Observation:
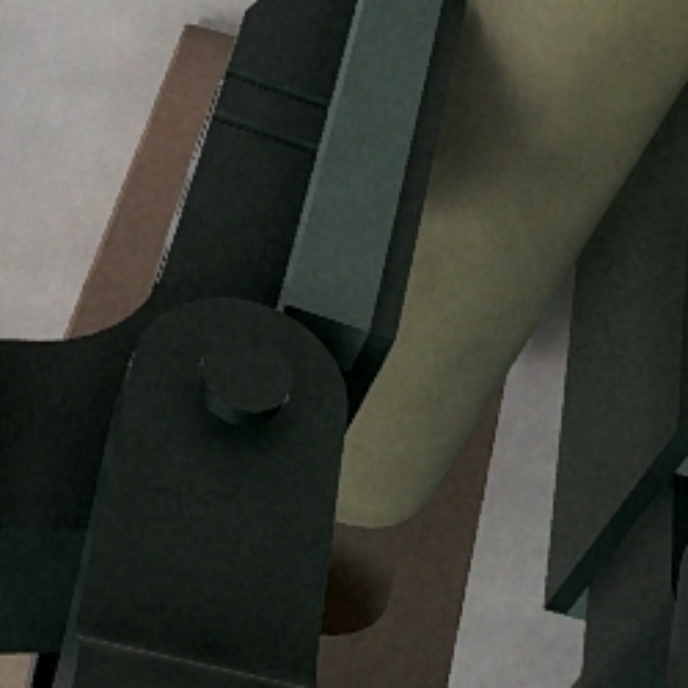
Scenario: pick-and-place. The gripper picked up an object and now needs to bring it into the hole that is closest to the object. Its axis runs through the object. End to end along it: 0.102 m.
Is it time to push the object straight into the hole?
Not yet. Tilt the object's tail end 7 degrees left, pivoting on its leading end. Then push it straight in.
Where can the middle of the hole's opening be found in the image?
(299, 566)
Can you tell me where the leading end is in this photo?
(335, 461)
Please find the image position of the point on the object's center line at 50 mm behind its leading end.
(528, 102)
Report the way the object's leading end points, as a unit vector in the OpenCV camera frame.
[-0.32, 0.60, 0.73]
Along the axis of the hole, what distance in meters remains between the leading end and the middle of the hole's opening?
0.018 m
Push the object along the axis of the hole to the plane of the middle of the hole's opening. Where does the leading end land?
(303, 569)
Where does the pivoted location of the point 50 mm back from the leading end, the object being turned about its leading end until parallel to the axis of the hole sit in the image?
(451, 71)
